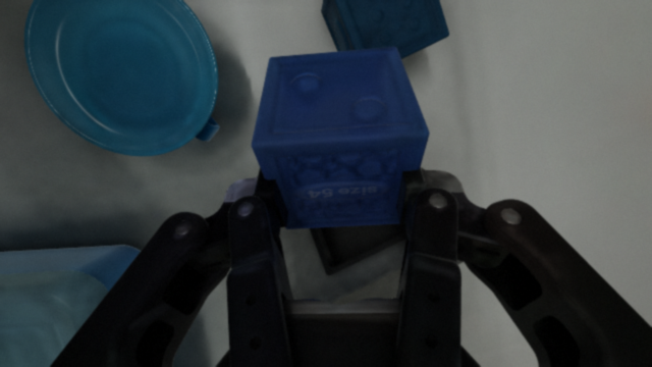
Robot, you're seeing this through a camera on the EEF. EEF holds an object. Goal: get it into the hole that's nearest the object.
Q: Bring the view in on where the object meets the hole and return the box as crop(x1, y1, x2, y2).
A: crop(220, 57, 530, 367)
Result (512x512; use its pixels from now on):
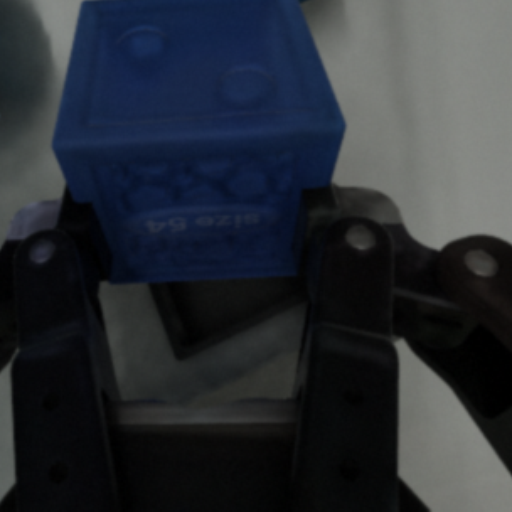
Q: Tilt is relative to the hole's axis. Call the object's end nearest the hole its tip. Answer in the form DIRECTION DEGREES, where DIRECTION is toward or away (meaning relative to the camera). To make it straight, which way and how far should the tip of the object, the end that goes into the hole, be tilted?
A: toward 4
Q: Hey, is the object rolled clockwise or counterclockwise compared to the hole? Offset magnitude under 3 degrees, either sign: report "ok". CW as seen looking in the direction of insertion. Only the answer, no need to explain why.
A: clockwise
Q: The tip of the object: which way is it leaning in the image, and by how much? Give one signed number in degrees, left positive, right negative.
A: 13°
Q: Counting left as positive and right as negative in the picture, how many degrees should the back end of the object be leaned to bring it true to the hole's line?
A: 13°
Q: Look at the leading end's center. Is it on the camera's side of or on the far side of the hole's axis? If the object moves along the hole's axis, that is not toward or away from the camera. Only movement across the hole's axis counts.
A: far side
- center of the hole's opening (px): [228, 241]
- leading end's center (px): [200, 205]
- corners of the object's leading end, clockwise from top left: [118, 149], [273, 137], [306, 276], [107, 289]
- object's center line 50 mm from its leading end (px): [191, 63]
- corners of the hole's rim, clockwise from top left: [133, 221], [264, 154], [352, 266], [183, 351]
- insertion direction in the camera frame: [0.32, 0.59, 0.74]
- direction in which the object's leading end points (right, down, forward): [0.08, 0.62, 0.78]
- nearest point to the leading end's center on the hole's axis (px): [215, 208]
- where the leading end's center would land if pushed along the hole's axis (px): [214, 237]
